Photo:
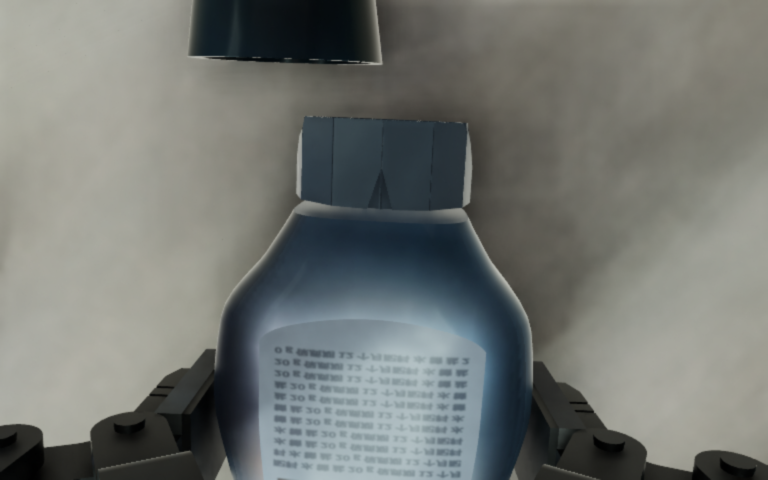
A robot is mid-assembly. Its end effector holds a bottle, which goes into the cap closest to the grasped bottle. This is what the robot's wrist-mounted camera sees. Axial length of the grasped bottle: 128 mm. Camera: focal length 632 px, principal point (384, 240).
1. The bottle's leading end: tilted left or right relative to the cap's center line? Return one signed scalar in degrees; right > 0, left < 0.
1

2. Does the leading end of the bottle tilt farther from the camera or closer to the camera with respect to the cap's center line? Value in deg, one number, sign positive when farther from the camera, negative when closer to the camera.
3

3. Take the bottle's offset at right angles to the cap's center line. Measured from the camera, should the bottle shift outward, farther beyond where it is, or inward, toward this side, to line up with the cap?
Outward

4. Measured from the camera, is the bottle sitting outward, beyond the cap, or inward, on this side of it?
Inward

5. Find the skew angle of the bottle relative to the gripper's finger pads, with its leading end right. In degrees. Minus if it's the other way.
1
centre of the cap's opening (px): (288, 60)
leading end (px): (386, 118)
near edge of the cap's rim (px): (281, 58)
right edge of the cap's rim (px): (371, 63)
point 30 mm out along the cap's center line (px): (288, 202)
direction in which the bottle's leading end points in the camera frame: [0.05, -0.98, -0.19]
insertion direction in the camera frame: [0.03, -0.97, -0.24]
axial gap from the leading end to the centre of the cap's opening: 10.7 mm
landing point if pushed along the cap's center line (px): (388, 63)
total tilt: 4°
